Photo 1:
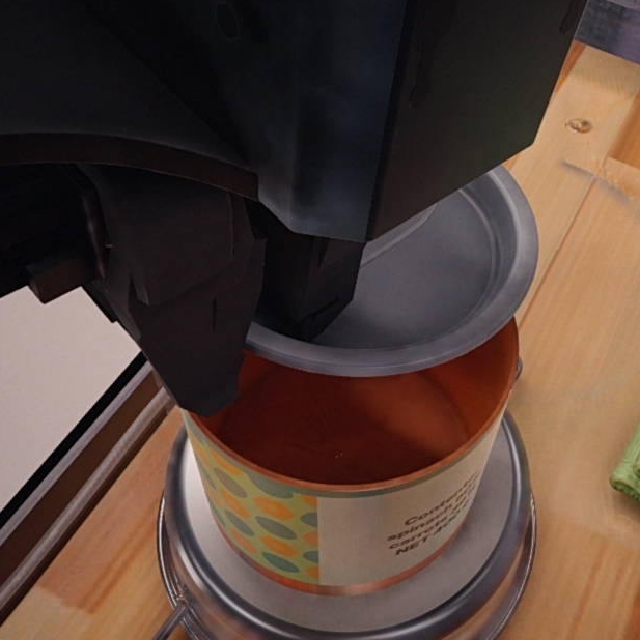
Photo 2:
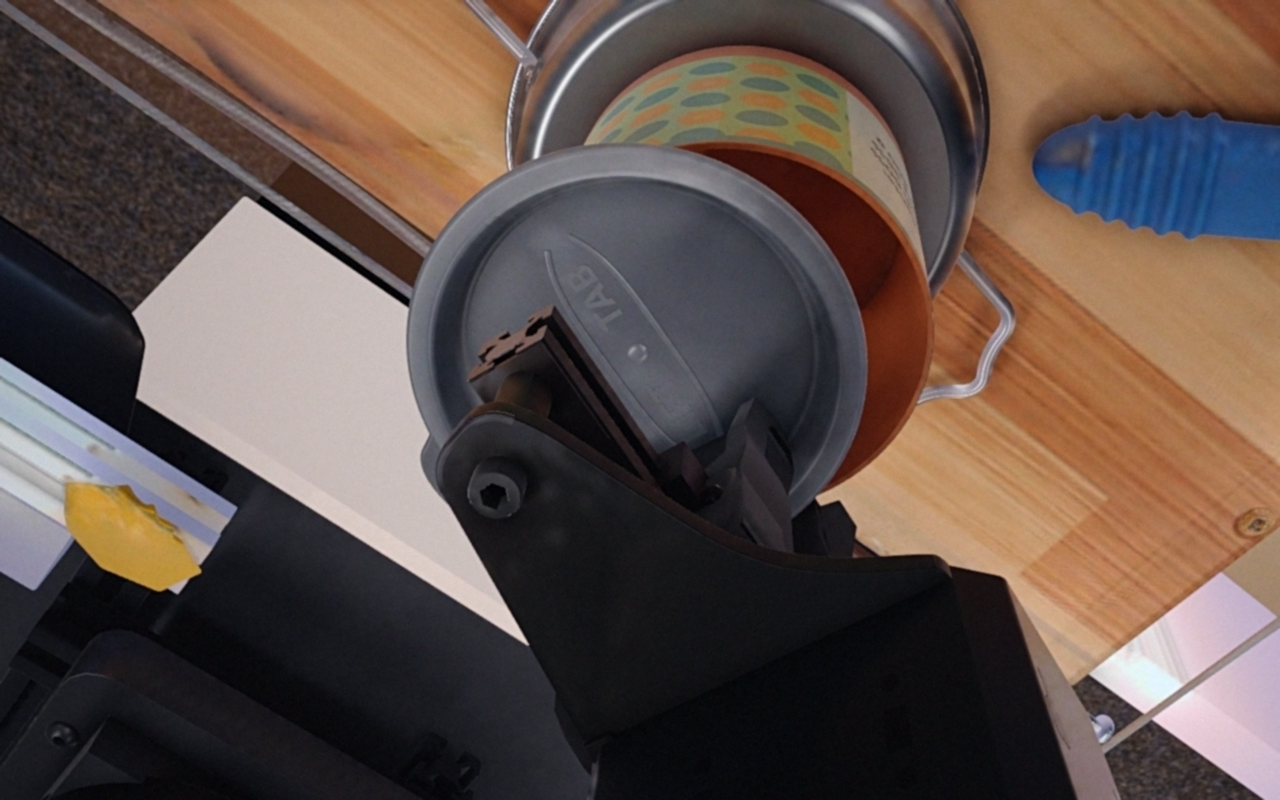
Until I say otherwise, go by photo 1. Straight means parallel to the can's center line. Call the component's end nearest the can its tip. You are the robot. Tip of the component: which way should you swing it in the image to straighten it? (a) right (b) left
a

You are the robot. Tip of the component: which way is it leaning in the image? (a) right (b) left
b

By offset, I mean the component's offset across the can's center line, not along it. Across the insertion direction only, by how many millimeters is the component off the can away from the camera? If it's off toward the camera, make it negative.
+12.3 mm

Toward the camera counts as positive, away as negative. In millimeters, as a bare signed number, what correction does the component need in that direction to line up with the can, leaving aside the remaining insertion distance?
12.3

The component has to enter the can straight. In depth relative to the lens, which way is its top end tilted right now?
Away from the lens

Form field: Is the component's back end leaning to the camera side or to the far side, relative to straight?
The back end leans 3.1° to the far side.
